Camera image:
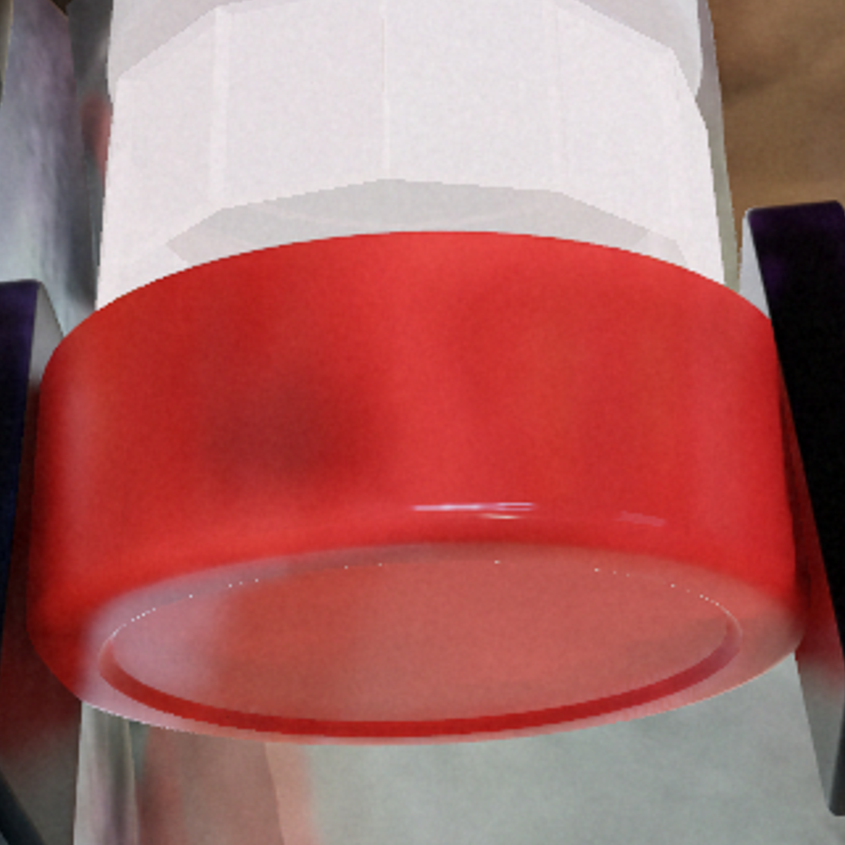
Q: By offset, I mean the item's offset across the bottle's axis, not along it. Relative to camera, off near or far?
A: Near
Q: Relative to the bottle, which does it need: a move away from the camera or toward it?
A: away
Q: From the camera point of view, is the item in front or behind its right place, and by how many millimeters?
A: In front, 2.0 mm
